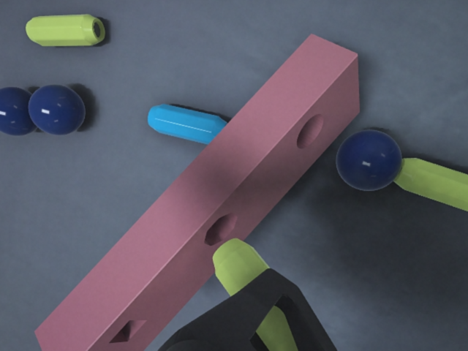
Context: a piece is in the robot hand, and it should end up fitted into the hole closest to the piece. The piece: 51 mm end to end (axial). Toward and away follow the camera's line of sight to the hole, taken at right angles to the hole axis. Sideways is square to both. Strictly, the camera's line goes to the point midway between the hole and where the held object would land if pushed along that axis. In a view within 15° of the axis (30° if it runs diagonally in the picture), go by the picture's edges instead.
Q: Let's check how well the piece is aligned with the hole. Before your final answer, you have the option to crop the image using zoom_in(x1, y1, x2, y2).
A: zoom_in(120, 151, 320, 351)
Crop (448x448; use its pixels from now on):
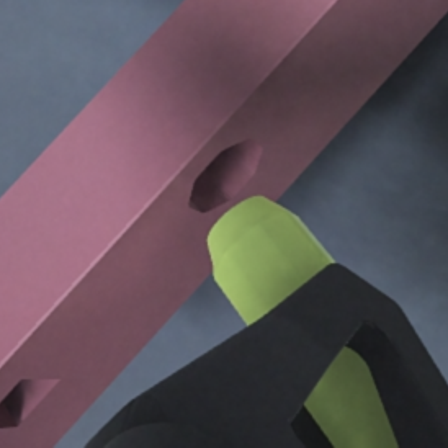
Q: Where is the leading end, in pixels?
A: (236, 219)
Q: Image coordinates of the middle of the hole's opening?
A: (226, 176)
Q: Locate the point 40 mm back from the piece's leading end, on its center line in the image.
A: (378, 404)
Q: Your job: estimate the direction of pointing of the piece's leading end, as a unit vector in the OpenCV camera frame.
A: [-0.59, -0.64, 0.49]
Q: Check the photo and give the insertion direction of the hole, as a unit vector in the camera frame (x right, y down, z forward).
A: [-0.65, -0.56, 0.52]
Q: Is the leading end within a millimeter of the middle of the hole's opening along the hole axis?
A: no
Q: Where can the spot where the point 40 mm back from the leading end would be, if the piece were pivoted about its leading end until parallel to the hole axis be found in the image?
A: (393, 388)
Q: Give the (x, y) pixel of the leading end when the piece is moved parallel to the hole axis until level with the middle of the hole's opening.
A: (196, 177)
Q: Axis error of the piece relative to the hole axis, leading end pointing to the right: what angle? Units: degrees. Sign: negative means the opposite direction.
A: +5
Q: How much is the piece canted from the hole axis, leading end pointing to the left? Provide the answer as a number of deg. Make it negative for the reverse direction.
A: -5
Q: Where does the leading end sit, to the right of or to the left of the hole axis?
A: left
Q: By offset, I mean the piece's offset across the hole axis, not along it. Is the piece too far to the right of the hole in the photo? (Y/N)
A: N
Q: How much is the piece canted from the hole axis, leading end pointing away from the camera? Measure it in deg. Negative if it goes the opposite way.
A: -3
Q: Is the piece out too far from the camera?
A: No
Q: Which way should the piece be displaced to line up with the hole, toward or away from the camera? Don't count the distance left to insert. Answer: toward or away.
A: away
